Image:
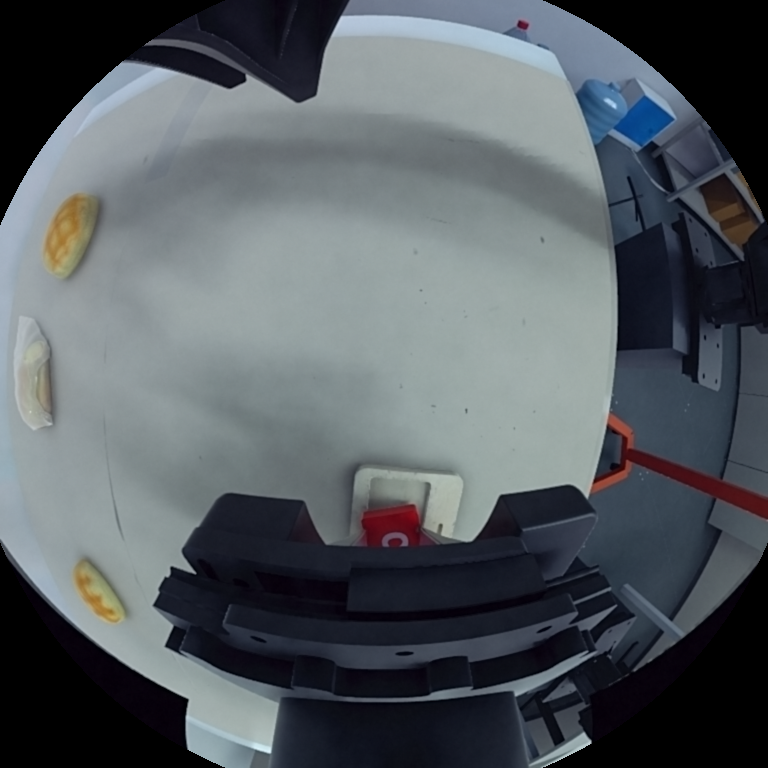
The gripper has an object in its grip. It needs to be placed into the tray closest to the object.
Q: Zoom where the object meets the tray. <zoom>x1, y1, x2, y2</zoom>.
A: <zoom>290, 420, 510, 640</zoom>
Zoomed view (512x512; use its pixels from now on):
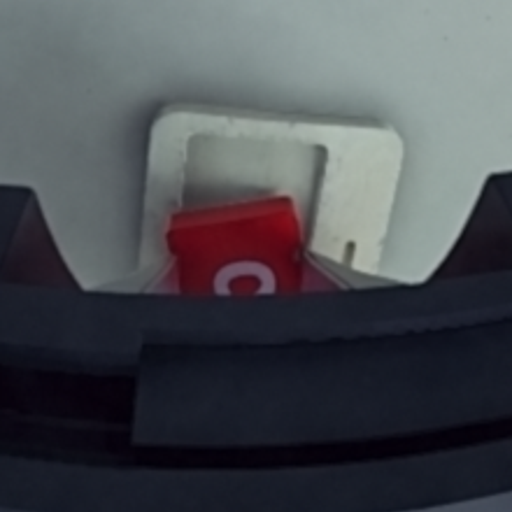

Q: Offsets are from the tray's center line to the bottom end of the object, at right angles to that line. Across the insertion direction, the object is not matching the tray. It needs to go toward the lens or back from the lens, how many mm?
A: Back from the lens, 1.5 mm.

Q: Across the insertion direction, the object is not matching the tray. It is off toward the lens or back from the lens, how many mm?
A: Toward the lens, 1.5 mm.

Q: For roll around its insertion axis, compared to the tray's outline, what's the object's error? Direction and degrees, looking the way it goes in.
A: Counterclockwise 17°

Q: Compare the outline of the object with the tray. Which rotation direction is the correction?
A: Clockwise

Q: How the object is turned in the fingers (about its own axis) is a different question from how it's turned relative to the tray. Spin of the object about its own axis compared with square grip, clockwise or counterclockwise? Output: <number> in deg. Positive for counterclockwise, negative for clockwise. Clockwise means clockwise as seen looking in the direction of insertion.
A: +10

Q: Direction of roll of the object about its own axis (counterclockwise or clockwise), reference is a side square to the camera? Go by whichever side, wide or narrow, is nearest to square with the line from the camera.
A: counterclockwise

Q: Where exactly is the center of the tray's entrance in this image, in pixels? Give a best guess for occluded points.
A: [241, 260]

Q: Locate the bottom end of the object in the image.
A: [240, 256]

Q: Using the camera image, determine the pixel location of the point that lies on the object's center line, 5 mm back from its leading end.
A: [241, 266]

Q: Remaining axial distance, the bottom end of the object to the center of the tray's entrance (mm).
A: 0.6 mm

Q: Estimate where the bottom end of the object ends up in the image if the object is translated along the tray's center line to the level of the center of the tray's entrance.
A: [240, 255]
